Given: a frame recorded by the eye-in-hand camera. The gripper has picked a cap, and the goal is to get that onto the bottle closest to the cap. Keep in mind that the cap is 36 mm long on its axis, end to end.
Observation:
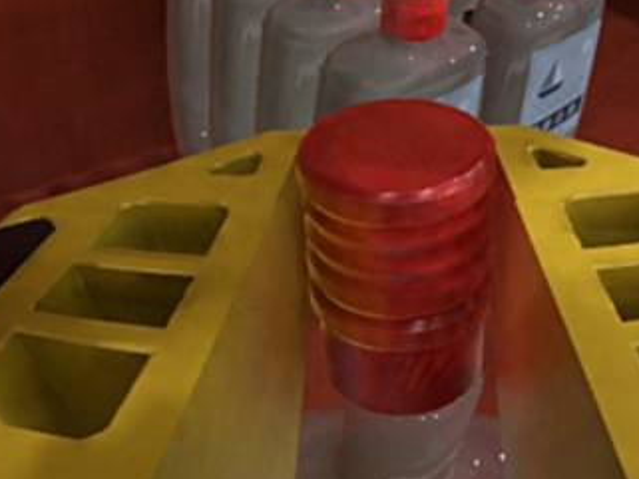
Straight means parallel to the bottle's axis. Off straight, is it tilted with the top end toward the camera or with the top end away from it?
Top away
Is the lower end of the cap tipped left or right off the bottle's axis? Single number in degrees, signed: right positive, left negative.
+9
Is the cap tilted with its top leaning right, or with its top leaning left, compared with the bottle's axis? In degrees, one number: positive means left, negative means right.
+9
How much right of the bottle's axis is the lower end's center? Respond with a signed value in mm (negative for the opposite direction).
-2.2
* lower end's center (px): x=403, y=362
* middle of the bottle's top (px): x=417, y=374
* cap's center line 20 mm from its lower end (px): x=400, y=253
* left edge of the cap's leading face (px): x=328, y=353
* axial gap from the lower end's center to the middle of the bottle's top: 3.6 mm
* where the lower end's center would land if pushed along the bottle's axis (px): x=401, y=375
